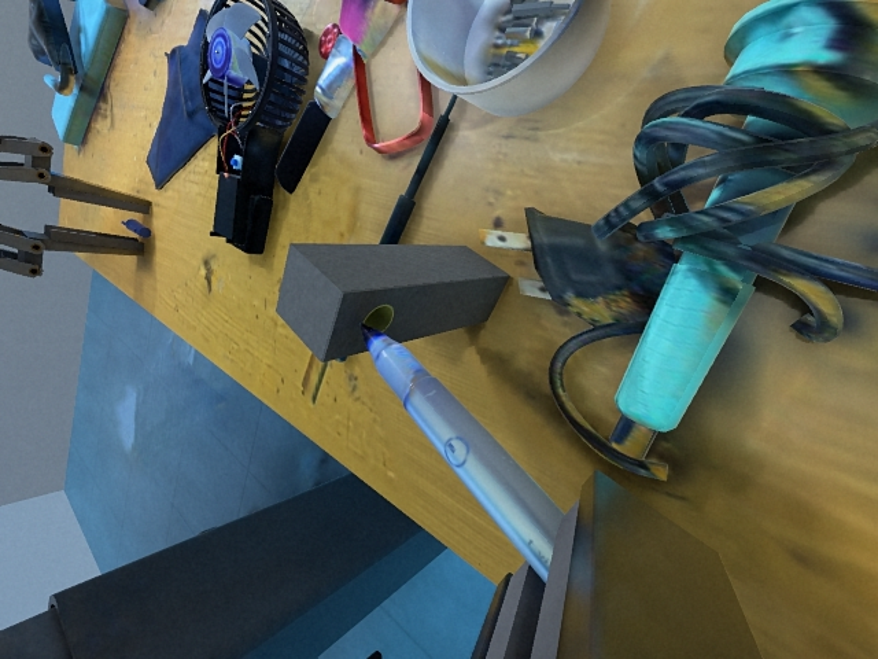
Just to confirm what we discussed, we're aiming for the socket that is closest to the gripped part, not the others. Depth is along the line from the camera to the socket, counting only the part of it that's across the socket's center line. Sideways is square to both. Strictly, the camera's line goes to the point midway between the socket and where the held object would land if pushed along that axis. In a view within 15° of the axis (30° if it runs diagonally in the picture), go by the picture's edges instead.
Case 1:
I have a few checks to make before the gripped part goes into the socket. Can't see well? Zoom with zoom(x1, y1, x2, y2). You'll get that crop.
zoom(290, 230, 460, 400)
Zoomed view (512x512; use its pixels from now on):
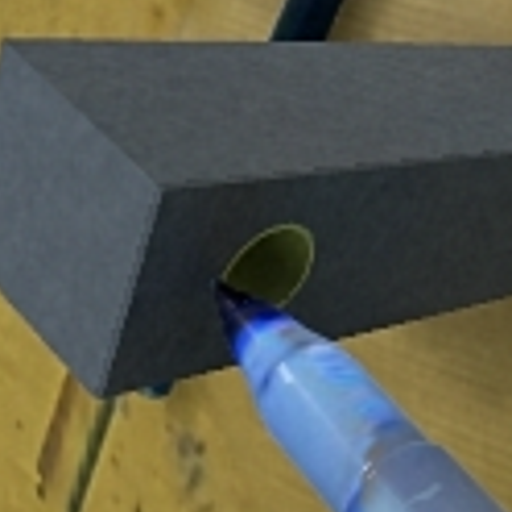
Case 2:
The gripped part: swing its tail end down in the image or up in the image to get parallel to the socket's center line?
up
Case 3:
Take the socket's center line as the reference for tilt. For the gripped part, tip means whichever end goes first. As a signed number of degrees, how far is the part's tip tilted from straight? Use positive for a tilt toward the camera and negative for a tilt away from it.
-6°
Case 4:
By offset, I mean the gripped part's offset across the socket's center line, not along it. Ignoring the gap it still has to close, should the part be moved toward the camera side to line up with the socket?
No
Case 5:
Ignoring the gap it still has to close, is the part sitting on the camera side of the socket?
Yes
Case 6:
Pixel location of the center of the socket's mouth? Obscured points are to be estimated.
(266,275)
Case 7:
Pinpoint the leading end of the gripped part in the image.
(213,281)
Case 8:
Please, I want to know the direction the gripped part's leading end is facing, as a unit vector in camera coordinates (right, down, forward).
[-0.60, -0.57, 0.56]
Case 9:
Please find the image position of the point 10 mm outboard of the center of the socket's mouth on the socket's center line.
(335,338)
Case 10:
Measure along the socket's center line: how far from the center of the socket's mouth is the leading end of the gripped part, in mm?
0 mm
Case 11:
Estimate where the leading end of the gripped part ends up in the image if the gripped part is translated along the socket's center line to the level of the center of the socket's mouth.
(213,280)
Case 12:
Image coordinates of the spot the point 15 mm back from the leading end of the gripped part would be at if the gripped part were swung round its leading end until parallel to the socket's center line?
(320,384)
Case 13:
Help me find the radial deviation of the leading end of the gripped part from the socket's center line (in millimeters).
7
